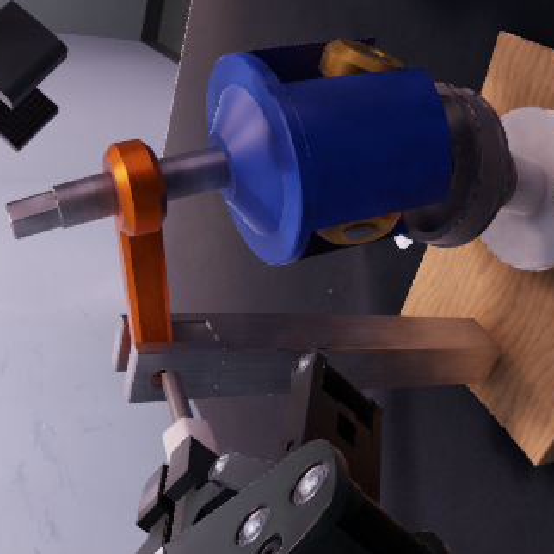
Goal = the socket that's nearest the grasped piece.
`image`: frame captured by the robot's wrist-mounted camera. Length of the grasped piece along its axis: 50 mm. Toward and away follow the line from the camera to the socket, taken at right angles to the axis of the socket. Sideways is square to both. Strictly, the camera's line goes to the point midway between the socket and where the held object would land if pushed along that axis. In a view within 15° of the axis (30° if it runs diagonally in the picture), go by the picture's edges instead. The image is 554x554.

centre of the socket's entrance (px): (162, 378)
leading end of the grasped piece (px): (170, 376)
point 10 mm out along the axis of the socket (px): (172, 398)
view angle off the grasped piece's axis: 36 deg
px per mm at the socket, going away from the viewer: 2.3
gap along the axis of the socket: 4 mm
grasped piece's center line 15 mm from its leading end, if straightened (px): (186, 409)
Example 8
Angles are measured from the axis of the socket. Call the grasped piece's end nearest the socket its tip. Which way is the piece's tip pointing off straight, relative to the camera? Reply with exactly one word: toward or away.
away
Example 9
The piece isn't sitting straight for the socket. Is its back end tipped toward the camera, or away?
Toward
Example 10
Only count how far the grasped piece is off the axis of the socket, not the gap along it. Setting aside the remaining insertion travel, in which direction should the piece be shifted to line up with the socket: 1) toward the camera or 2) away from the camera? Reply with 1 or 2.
2
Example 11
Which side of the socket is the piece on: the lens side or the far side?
the lens side
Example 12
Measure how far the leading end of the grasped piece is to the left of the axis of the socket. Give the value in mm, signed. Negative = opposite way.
-2
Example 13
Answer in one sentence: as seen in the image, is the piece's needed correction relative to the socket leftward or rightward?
Its needed correction is leftward.
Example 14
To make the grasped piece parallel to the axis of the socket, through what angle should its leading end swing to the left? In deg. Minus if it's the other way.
+6
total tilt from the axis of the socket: 10 deg
